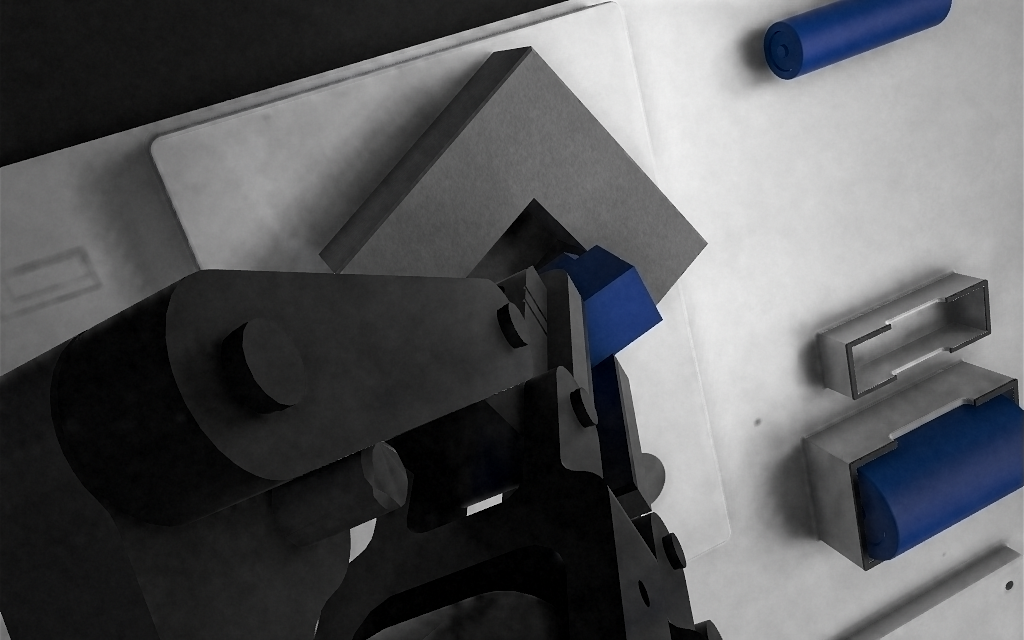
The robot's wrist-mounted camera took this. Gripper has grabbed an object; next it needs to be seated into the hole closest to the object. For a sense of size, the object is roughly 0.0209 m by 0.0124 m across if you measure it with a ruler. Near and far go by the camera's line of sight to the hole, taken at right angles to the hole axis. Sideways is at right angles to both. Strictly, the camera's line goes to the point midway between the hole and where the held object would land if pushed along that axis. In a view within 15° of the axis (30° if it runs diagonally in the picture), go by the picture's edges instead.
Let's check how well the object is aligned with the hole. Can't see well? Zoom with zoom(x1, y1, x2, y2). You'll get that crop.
zoom(370, 130, 700, 460)
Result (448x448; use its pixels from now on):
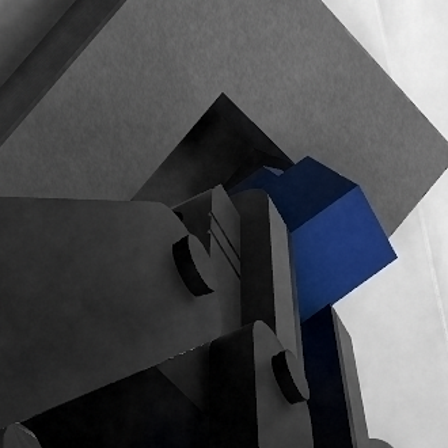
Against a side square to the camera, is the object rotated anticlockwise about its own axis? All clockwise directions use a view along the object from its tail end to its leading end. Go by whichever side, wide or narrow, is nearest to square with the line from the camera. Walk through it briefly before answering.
Across its leading end, its midline runs from [197, 242] to [286, 179]
Square to the camera, that would run from [208, 254] to [276, 167]
So it's rolled about 18° clockwise
Answer: No
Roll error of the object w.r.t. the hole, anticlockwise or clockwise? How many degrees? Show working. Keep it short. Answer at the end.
Across its leading end, its midline runs from [197, 242] to [286, 179]
Matched to the hole, that would run from [205, 251] to [279, 170]
So it's rolled about 14° clockwise
Answer: Clockwise, 14°
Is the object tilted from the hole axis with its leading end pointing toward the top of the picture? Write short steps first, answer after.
Leading end at [242, 211]
20 mm back along its center line: [296, 253]
If it were straight, that would be at [301, 241]
The difference has a component of 13.2 px toward the bottom of the picture
At about 7.48 px/mm, that's 13.2 / 7.48 = 1.8 mm
Its tail end leans asin(1.8 / 20) = 5° that way, so its leading end points toward the top of the picture
Answer: Yes
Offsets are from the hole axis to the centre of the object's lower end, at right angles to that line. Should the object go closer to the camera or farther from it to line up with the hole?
Closer
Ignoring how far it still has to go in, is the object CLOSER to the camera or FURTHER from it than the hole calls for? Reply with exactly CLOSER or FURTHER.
FURTHER
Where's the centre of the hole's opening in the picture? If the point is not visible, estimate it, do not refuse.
[205, 192]
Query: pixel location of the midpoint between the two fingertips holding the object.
[236, 316]
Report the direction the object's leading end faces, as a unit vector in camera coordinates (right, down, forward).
[-0.32, -0.32, 0.89]
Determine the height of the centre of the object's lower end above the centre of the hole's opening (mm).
3.0 mm
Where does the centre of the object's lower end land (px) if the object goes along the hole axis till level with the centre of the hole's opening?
[234, 207]
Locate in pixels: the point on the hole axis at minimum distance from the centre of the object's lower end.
[213, 196]
